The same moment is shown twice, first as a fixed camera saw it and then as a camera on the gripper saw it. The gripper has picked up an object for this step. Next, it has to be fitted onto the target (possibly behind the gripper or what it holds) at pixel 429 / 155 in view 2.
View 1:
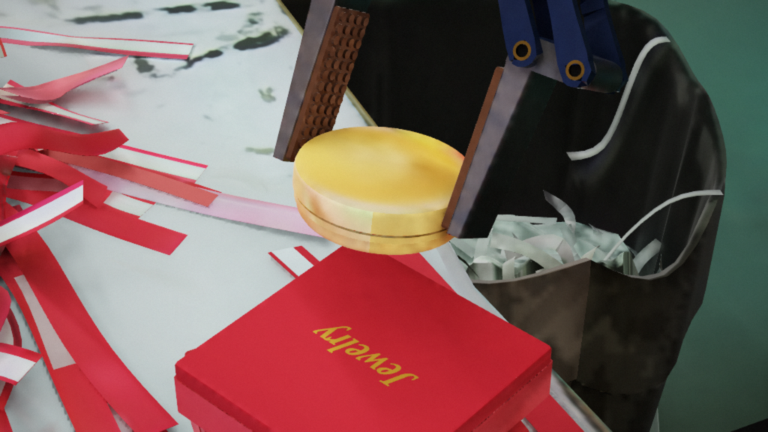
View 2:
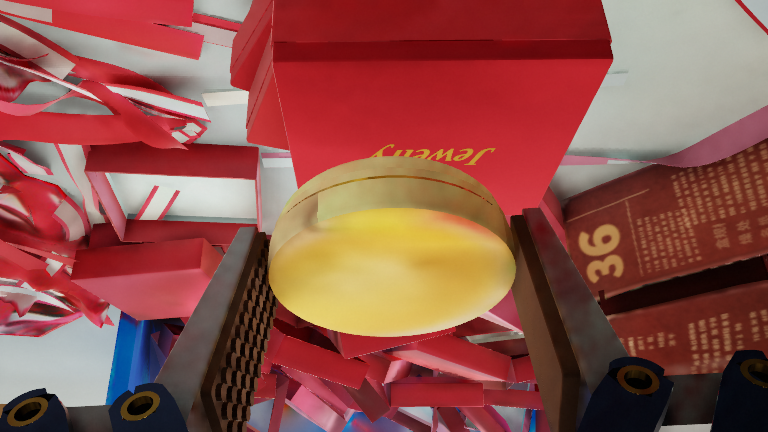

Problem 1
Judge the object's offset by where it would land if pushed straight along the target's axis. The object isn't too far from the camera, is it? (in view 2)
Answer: No, it isn't.
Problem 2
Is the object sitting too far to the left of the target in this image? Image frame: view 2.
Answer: Yes
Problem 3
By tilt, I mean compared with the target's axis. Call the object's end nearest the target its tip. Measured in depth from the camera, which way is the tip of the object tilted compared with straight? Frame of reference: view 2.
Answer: Away from the camera
